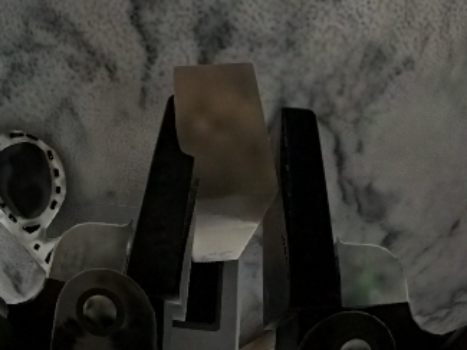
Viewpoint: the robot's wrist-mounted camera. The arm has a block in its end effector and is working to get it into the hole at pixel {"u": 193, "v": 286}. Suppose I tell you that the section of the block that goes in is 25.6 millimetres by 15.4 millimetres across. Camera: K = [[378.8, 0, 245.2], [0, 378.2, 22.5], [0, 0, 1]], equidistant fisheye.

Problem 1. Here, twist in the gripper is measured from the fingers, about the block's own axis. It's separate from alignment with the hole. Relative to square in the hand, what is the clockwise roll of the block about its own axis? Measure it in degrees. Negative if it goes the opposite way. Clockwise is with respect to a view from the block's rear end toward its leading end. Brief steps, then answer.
Across its leading end, its midline runs from (189,228) to (233,224)
Square in the fingers, that would run from (189,224) to (233,228)
So it's rolled about 12° anticlockwise
Answer: -12
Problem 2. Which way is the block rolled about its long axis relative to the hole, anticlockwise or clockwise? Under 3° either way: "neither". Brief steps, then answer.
Across its leading end, its midline runs from (189,228) to (233,224)
Matched to the hole, that would run from (189,224) to (233,227)
So it's rolled about 10° anticlockwise
Answer: anticlockwise
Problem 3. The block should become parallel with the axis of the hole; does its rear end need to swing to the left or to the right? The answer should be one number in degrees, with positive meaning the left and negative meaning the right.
0
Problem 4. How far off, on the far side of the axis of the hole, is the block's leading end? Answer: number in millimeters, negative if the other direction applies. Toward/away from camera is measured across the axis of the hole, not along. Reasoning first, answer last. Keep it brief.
Leading end at (211,226), hole at (193,286)
Gap along the axis ≈ 14.7 mm
Pushed straight in, it lands at (213,242)
Its miss has a component of 39.3 px further from the camera
Scale that way ≈ 2.52 px/mm
Offset = 39.3 / 2.52 = 15.6 mm
Answer: 15.6
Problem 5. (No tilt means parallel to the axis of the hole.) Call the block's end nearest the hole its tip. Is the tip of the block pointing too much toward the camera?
No
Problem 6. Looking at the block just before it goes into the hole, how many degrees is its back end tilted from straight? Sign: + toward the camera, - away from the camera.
+13°
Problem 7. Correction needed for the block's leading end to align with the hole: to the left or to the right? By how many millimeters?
left, 11.5 mm
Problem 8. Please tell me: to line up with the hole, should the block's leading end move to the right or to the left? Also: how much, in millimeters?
left, 11.5 mm
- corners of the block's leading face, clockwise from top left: (185,193), (228,190), (238,259), (193,264)
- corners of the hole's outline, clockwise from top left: (174,251), (219,254), (214,323), (165,319)
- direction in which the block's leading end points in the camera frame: [-0.08, 0.68, 0.73]
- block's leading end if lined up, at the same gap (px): (188,275)
